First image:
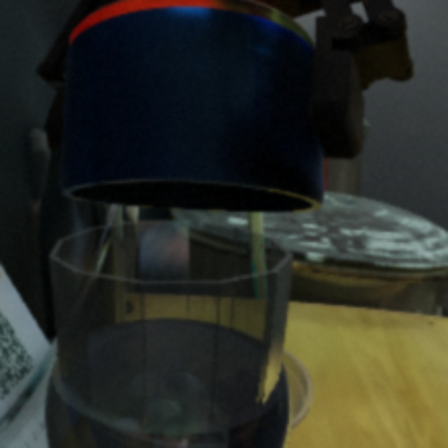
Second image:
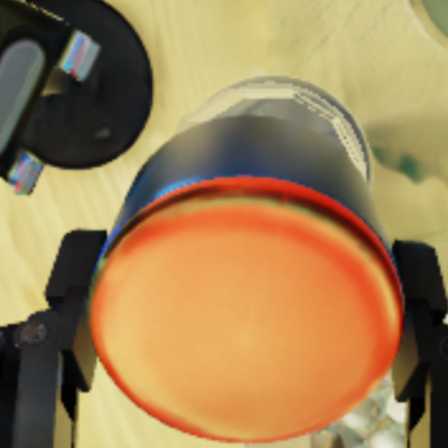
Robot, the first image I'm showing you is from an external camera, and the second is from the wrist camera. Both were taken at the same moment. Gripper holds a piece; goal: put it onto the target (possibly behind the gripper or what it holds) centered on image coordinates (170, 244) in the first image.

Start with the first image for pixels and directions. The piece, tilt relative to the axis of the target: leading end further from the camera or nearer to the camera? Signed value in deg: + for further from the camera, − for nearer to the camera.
-16
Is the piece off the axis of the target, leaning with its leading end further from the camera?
no
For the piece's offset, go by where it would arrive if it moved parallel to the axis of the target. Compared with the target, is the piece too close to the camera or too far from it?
Too far
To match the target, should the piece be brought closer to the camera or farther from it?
Closer
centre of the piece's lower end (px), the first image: [191, 198]
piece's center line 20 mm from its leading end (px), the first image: [192, 120]
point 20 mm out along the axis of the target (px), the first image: [169, 159]
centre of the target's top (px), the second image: [259, 197]
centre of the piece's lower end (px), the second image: [250, 239]
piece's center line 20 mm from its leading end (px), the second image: [248, 280]
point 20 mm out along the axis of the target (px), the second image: [251, 209]
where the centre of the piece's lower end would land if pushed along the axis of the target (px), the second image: [254, 231]
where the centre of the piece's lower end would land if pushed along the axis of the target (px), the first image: [191, 237]
